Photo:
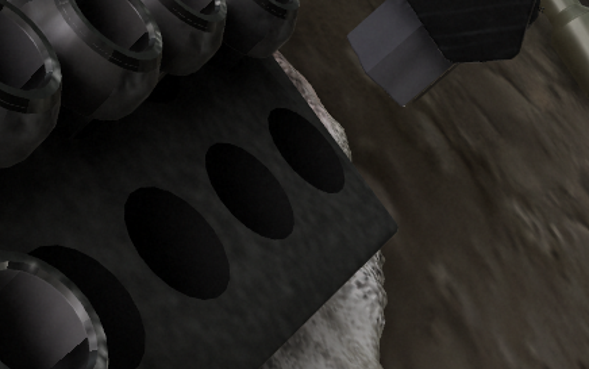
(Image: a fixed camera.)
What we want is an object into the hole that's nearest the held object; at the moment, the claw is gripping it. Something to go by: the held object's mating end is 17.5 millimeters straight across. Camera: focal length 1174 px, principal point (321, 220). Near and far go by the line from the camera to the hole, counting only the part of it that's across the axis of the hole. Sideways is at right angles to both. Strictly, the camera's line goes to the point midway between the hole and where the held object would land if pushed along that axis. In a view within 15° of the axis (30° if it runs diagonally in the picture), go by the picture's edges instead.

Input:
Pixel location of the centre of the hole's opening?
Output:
(306, 150)

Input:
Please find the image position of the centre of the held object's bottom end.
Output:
(380, 70)

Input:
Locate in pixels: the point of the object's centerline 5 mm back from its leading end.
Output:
(402, 51)

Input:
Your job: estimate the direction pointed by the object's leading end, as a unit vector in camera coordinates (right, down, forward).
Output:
[-0.71, 0.58, 0.39]

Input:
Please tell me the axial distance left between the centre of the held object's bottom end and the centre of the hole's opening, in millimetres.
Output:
19 mm

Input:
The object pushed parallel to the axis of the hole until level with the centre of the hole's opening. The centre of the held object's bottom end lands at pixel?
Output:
(304, 135)

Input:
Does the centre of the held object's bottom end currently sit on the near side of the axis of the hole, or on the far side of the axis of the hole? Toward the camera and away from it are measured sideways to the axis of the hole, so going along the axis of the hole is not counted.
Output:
Far side

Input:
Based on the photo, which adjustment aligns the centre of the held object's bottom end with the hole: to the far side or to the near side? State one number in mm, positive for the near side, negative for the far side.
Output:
3

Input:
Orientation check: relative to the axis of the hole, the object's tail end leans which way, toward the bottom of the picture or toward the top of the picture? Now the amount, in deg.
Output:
0 degrees

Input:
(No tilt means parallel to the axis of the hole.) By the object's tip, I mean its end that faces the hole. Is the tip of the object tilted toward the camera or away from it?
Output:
toward

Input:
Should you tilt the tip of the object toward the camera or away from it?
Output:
away
